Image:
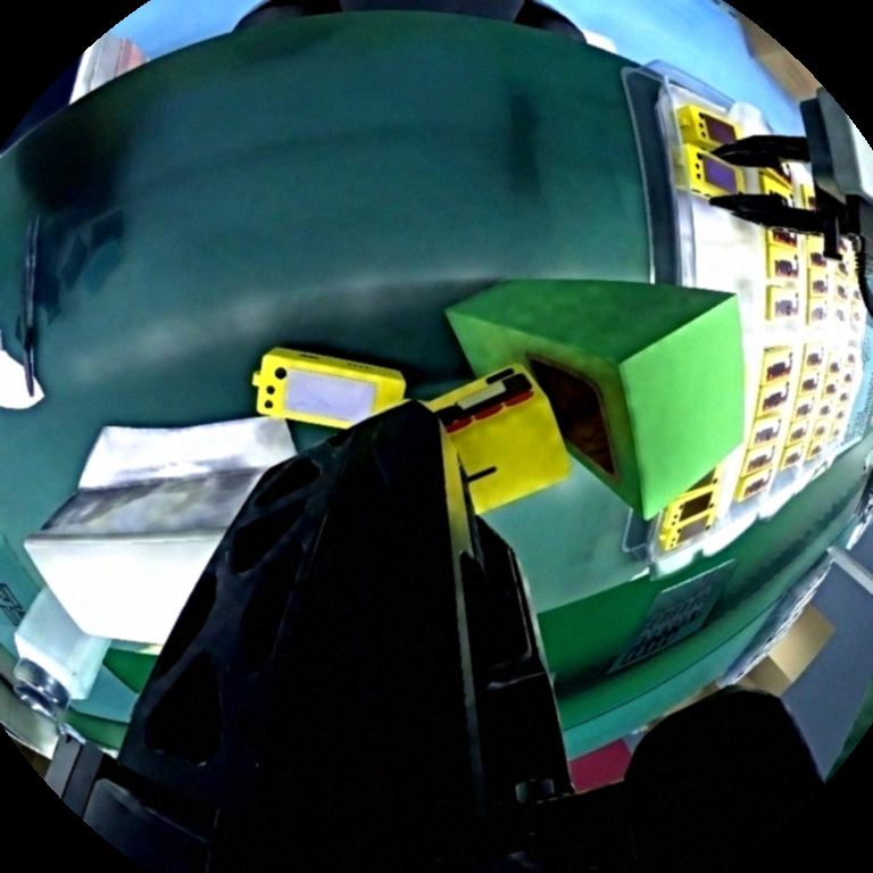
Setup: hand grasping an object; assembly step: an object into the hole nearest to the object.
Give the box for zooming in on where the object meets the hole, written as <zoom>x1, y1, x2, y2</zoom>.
<zoom>430, 310, 660, 540</zoom>
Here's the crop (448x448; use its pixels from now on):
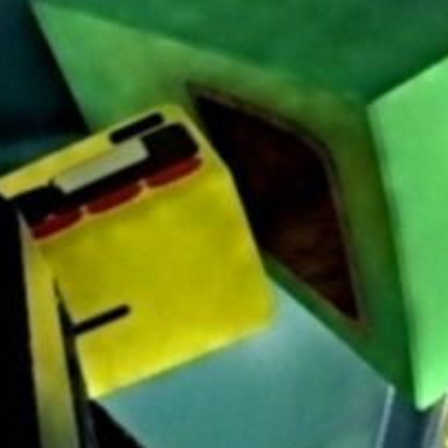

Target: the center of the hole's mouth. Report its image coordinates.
[274, 199]

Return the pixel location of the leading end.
[227, 200]

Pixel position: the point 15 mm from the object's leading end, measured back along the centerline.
[111, 250]

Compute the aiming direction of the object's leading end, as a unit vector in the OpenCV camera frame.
[0.90, -0.39, -0.20]

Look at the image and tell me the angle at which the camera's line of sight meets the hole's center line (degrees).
70°

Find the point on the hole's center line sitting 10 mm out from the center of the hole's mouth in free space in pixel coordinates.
[204, 239]

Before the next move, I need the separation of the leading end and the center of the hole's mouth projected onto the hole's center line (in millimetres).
5.2 mm

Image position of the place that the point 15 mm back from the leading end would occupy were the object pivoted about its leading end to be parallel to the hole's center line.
[117, 262]

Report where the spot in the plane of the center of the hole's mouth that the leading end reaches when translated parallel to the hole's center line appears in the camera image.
[263, 179]

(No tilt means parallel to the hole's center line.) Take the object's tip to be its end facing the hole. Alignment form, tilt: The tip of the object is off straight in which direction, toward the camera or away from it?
The tip is off straight by 11° toward the camera.

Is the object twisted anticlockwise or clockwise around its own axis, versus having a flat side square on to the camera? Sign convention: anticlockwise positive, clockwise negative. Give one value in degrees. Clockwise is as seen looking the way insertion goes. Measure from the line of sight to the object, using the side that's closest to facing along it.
-28

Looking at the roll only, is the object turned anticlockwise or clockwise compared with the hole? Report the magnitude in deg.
Anticlockwise, 2°

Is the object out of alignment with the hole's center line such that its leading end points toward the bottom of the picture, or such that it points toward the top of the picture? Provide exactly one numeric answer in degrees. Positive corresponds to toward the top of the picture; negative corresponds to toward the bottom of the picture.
-6

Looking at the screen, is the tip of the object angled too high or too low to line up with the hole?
Too low
